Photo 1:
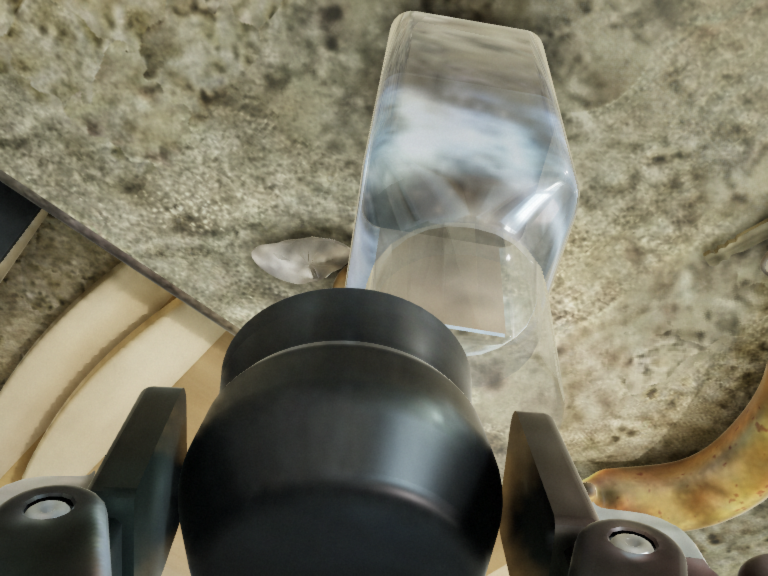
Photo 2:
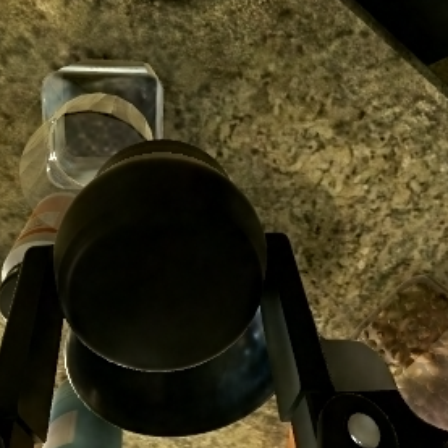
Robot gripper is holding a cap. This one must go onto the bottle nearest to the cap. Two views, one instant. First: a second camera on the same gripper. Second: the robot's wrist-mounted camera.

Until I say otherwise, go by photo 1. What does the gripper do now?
Tilt the cap's tail end 4.4 degrees left, pivoting on its leading end. Shift the cap 22 mm right and 11 mm to the far side. Then guide it straight on.
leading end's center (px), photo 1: [346, 387]
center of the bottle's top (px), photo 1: [455, 416]
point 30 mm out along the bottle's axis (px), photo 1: [455, 539]
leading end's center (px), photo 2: [162, 210]
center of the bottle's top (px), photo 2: [90, 179]
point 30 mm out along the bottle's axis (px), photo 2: [77, 222]
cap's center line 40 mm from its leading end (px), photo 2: [161, 290]
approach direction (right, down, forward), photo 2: [-0.12, -0.32, 0.94]
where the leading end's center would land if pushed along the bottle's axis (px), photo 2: [161, 203]
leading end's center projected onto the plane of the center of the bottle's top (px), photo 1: [350, 367]

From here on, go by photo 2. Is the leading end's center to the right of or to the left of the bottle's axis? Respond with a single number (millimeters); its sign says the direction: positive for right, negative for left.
+23

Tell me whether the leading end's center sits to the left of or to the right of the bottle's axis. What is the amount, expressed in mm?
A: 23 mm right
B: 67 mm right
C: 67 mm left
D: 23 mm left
A
